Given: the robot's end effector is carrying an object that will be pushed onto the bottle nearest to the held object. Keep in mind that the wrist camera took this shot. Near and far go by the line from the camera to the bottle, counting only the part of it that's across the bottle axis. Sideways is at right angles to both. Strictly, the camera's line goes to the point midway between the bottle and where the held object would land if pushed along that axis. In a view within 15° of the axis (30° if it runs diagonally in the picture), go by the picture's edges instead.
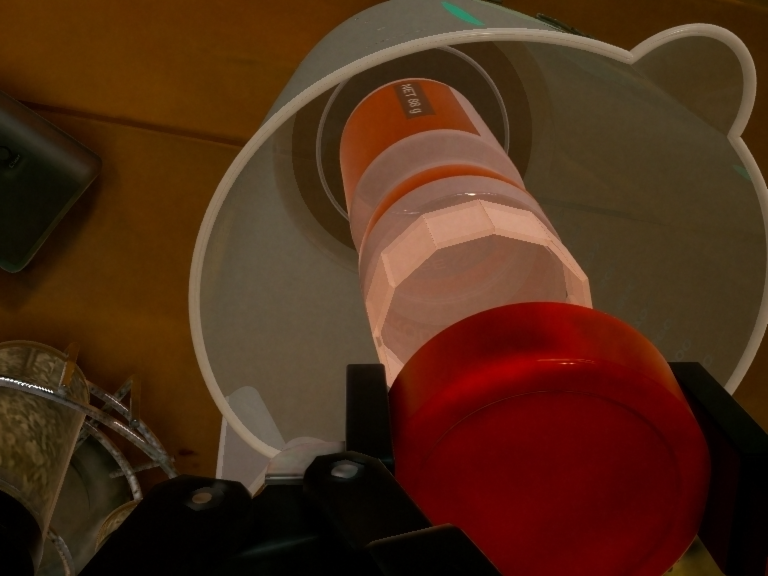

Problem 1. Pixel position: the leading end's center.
(529, 433)
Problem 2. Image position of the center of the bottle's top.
(485, 332)
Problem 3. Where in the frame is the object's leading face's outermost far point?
(574, 540)
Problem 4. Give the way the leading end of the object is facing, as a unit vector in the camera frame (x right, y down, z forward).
[0.00, -0.44, 0.90]
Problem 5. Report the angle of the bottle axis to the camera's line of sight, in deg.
33
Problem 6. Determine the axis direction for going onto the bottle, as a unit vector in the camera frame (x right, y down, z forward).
[-0.11, -0.45, 0.89]
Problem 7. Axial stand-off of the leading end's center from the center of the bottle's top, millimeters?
33 mm
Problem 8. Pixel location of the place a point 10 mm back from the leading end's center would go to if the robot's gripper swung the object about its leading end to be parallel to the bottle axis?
(544, 468)
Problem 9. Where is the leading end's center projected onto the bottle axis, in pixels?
(524, 424)
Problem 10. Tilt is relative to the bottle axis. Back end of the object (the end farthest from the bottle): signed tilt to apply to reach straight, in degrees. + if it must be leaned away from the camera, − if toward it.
3°
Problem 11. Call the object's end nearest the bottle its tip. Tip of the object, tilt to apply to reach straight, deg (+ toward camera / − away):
3°
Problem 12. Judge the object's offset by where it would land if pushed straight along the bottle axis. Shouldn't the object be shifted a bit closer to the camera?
Yes
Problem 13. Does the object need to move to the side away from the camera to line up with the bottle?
No
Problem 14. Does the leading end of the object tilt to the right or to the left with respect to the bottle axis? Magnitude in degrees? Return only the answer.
5 degrees right
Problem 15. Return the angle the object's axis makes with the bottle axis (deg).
6
